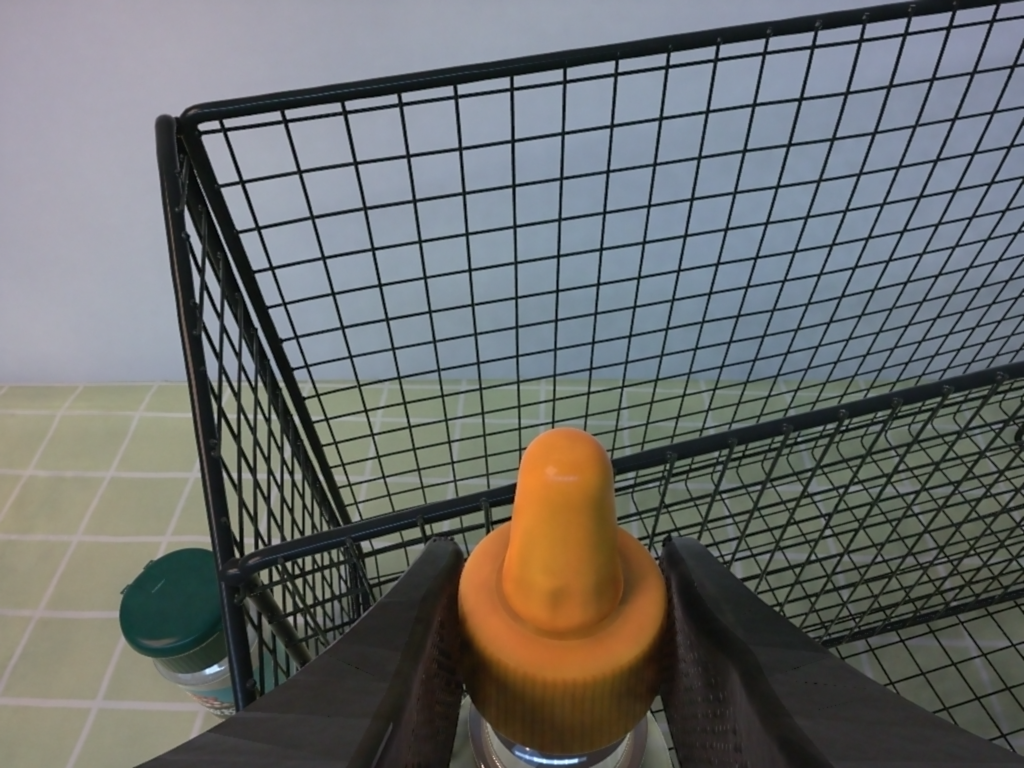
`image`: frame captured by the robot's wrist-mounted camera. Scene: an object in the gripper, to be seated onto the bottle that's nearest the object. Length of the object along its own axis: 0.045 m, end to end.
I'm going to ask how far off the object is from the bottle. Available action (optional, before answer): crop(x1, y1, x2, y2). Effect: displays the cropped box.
crop(420, 318, 870, 768)
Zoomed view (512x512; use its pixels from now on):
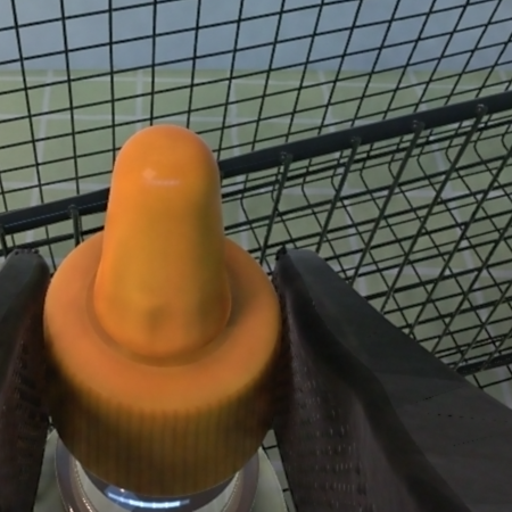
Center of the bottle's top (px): (157, 446)
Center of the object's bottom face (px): (159, 385)
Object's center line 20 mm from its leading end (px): (162, 291)
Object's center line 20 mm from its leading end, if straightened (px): (162, 325)
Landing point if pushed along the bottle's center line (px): (156, 428)
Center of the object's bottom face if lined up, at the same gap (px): (159, 405)

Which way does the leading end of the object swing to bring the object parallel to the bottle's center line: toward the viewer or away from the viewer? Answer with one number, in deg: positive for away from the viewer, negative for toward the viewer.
13

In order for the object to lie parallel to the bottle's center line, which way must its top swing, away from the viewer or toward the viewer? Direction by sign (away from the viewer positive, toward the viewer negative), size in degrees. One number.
-13

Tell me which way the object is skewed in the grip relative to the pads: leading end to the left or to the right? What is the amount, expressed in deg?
0 deg

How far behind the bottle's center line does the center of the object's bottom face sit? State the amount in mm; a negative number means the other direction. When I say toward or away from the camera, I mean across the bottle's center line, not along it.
3

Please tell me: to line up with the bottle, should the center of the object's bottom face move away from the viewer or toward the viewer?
Toward
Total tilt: 13 deg
